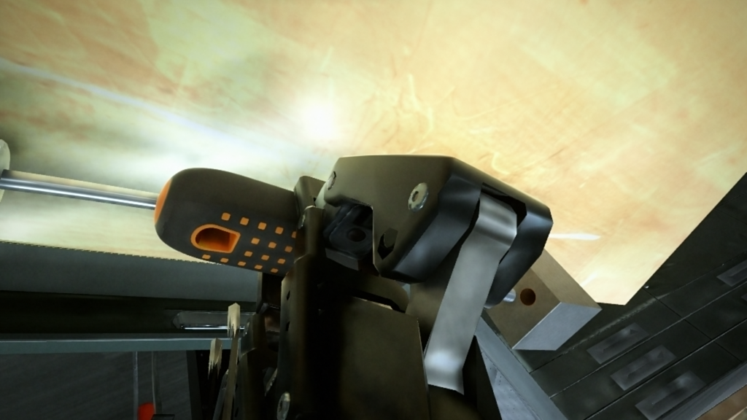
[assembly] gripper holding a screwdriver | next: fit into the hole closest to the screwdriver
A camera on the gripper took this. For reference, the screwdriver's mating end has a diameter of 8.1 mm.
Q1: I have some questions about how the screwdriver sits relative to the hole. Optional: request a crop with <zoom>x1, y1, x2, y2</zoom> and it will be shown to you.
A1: <zoom>470, 240, 570, 340</zoom>
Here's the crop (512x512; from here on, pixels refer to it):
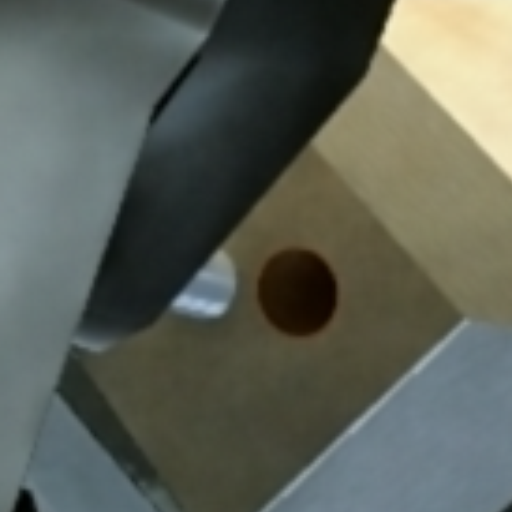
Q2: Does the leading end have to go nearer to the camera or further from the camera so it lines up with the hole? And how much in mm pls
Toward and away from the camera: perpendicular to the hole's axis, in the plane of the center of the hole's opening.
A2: Further, 2.0 mm
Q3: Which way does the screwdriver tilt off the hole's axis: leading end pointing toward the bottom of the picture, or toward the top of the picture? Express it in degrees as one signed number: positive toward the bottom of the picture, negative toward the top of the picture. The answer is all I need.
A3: 4.0
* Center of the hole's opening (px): (297, 292)
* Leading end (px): (209, 283)
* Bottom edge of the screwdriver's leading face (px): (203, 319)
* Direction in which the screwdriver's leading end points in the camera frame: [0.82, 0.28, 0.49]
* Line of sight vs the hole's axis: 31.2°
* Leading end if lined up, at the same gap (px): (193, 275)
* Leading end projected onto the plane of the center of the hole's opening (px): (312, 299)
